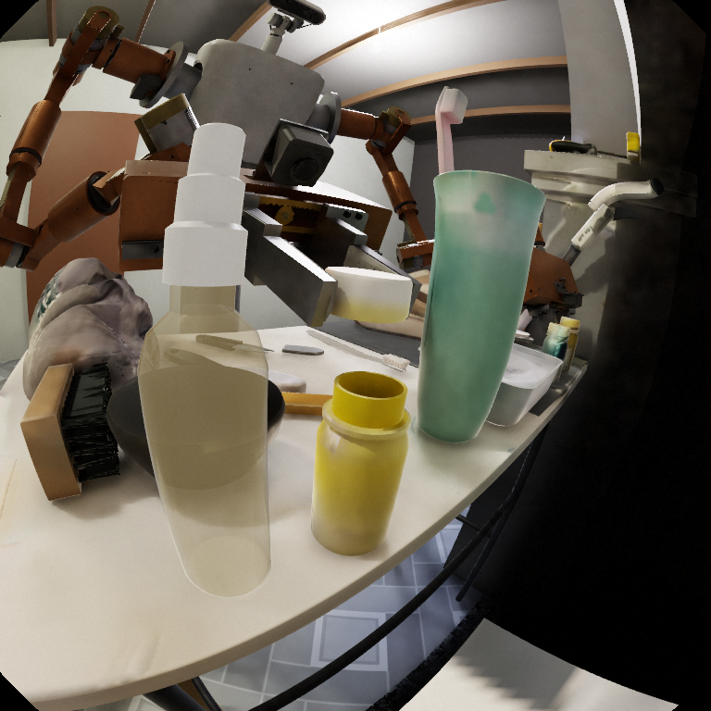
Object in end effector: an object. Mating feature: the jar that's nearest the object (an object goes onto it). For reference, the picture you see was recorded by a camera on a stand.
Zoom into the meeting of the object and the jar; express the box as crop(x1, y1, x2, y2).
crop(260, 240, 470, 450)
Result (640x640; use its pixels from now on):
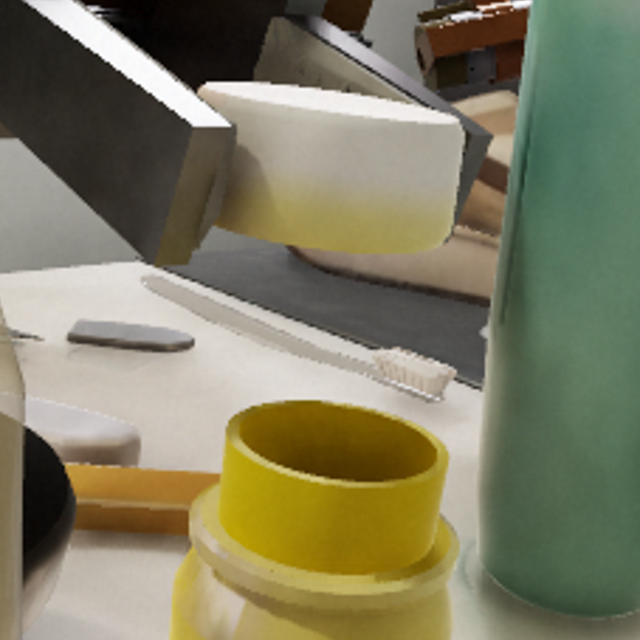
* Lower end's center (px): (314, 219)
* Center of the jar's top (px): (338, 439)
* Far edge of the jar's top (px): (340, 402)
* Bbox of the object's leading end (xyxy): [179, 190, 448, 256]
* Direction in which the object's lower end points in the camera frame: [-0.13, 0.94, 0.33]
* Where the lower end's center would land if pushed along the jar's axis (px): (290, 411)
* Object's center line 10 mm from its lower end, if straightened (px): (325, 133)
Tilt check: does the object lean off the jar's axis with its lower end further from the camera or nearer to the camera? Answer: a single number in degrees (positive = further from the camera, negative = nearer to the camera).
+2
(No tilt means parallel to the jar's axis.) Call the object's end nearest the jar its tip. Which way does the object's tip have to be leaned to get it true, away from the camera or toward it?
Toward
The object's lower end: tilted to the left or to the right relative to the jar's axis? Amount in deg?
Left, 1 degree
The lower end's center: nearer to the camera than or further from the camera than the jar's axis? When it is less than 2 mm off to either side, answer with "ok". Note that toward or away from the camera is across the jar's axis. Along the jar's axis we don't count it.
Further
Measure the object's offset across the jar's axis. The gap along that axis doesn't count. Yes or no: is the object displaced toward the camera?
No
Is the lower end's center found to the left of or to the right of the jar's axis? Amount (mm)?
Left, 6.1 mm
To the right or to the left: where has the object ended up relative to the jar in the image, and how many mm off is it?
To the left, 6.1 mm
